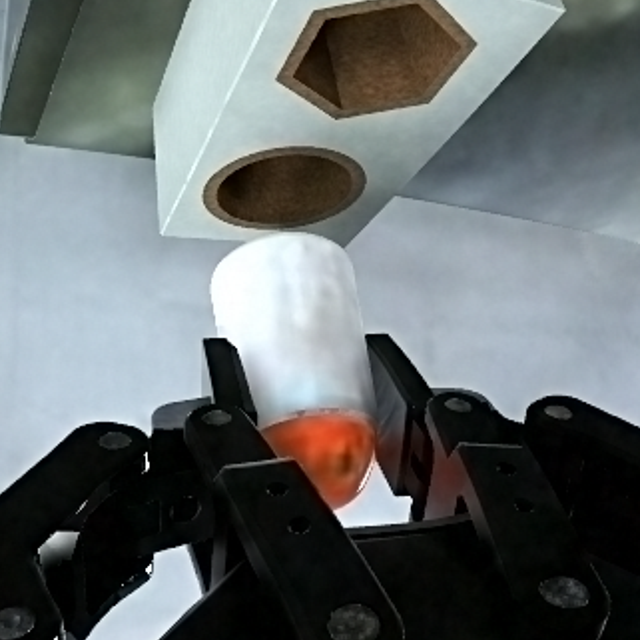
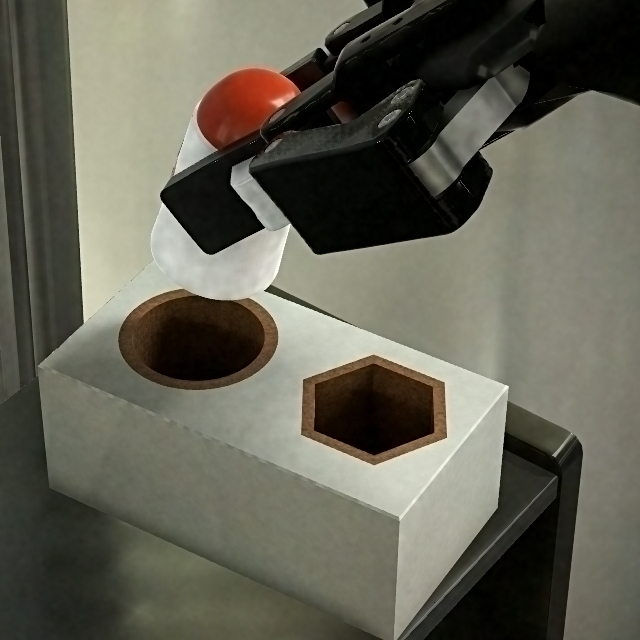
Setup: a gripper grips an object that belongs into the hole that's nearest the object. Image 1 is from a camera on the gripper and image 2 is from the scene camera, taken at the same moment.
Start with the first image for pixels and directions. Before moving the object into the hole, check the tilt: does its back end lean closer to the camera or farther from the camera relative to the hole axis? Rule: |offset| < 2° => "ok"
Closer
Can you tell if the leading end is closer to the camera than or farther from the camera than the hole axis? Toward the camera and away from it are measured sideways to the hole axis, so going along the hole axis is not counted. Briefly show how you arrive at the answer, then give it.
The first image: leading end at (281, 275), hole at (284, 191)
The second image: leading end at (213, 257), hole at (198, 337)
Let g be the gap along the axis, d the offset away from the first image's camera, and s the offset to the right in the first image
s ≈ -3.6 mm
In the first image it looks 20.0 mm out along the axis: 0.88 g + 0.48 d + 0.01 s = 20.0
In the second image it looks 4.6 mm across the axis (right is positive): -0.98 d - 0.18 s = 4.6
Solving: g = 25.0 mm, d = -4.0 mm
Answer: Closer
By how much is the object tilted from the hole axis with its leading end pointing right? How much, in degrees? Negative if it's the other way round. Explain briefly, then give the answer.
Leading end at (281, 275)
50 mm back along its center line: (310, 463)
If it were straight, that would be at (300, 480)
The difference has a component of 11.1 px right
At about 4.58 px/mm, that's 11.1 / 4.58 = 2.4 mm
Its back end leans asin(2.4 / 50) = 3° that way, so its leading end points left
Answer: -3
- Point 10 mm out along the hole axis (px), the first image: (289, 225)
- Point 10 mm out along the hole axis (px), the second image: (197, 308)
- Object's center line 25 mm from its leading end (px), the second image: (234, 189)
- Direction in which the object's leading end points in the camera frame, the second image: [-0.26, 0.69, 0.67]
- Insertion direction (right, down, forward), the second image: [-0.01, 0.77, 0.64]
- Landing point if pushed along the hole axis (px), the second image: (215, 329)
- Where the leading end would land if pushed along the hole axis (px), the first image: (270, 186)
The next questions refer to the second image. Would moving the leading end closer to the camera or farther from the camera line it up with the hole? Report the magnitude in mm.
2.9 mm closer
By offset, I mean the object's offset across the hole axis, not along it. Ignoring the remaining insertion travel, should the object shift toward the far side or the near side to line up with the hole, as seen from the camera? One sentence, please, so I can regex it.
It should shift toward the near side.
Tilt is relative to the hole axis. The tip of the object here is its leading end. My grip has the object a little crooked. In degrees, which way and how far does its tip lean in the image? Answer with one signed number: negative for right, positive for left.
14°
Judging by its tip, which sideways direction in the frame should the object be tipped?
Right
